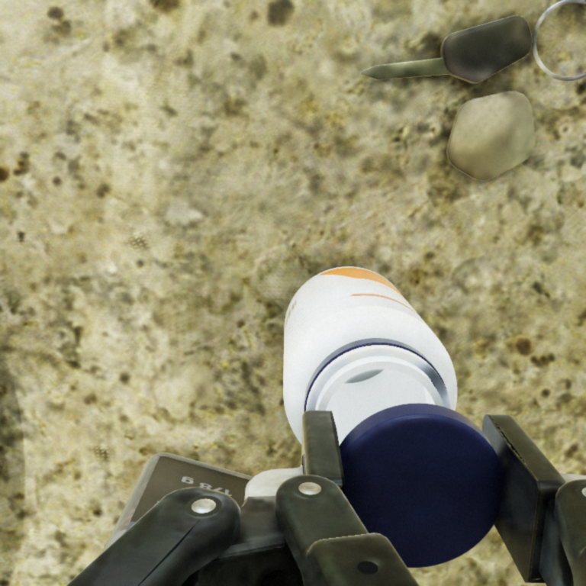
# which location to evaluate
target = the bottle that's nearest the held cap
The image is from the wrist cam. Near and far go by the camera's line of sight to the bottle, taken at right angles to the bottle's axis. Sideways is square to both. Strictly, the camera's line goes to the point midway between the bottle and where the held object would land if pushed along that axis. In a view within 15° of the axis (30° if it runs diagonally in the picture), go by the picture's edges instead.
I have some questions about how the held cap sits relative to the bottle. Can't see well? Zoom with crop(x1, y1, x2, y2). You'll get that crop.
crop(236, 236, 586, 586)
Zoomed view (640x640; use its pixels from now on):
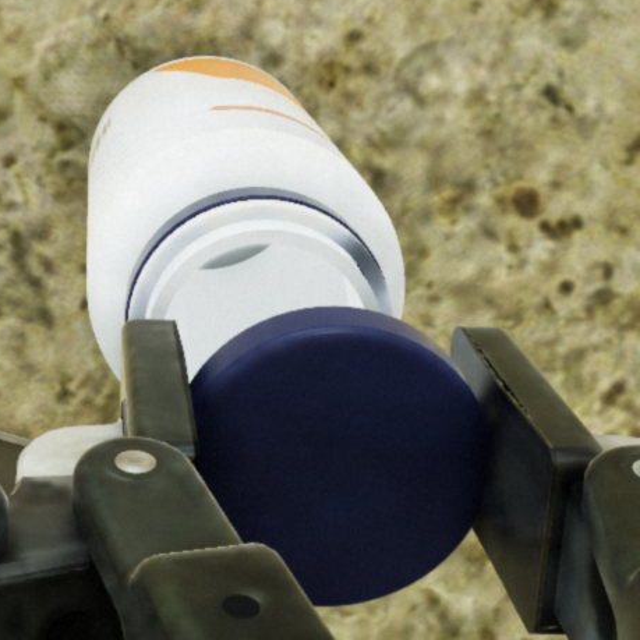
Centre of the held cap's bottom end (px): (324, 445)
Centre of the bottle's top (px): (265, 343)
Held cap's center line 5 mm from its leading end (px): (331, 468)
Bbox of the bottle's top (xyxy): [146, 229, 384, 454]
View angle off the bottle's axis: 23.3 degrees
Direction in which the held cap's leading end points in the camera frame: [-0.01, -0.27, 0.96]
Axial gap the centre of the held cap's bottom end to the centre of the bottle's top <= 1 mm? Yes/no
No
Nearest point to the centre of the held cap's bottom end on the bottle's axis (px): (284, 399)
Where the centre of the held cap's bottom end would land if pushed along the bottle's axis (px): (300, 385)
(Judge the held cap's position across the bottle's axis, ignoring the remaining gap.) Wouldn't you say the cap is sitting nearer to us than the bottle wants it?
No
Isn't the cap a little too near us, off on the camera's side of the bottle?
No
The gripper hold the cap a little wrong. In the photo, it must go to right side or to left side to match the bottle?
Left side
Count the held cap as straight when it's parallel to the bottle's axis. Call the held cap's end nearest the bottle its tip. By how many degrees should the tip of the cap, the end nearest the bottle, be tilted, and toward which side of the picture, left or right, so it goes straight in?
1.8° to the left
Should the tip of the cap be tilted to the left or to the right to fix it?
The tip should be tilted to the left.
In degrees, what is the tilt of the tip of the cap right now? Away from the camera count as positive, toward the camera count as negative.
-4.4°
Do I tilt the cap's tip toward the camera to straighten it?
No.
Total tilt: 4.8 degrees
